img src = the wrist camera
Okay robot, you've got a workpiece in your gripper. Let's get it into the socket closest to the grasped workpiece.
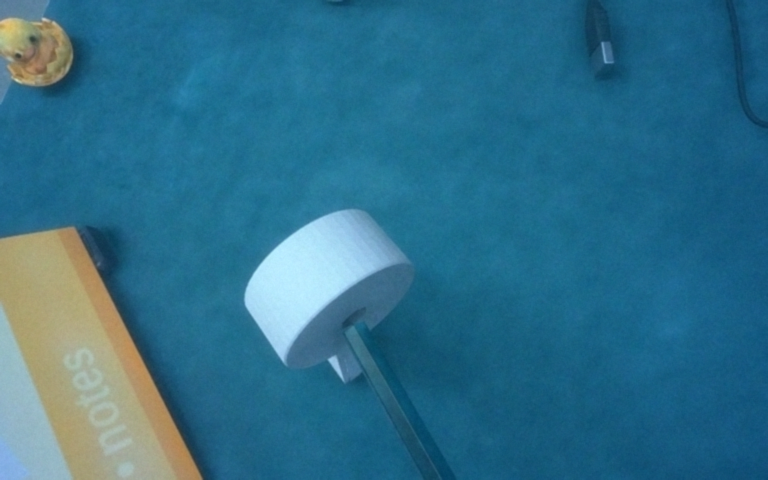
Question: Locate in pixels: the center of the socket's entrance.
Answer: (354, 317)

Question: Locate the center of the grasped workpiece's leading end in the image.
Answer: (353, 329)

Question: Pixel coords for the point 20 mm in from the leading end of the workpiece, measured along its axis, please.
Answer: (386, 386)

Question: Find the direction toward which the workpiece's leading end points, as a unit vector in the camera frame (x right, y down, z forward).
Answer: [-0.50, -0.75, 0.44]

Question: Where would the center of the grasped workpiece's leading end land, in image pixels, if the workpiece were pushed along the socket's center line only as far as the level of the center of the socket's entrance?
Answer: (343, 316)

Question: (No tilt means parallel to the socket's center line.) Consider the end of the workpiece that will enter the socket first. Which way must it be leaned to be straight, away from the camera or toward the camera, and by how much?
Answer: Toward the camera, 3°

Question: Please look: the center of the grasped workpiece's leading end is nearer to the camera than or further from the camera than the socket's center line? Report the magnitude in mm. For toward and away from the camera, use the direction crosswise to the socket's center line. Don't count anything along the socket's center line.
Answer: nearer, 7.9 mm

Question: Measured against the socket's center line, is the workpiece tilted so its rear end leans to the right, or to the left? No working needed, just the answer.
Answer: left

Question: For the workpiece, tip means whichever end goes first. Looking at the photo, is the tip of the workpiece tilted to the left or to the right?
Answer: To the right.
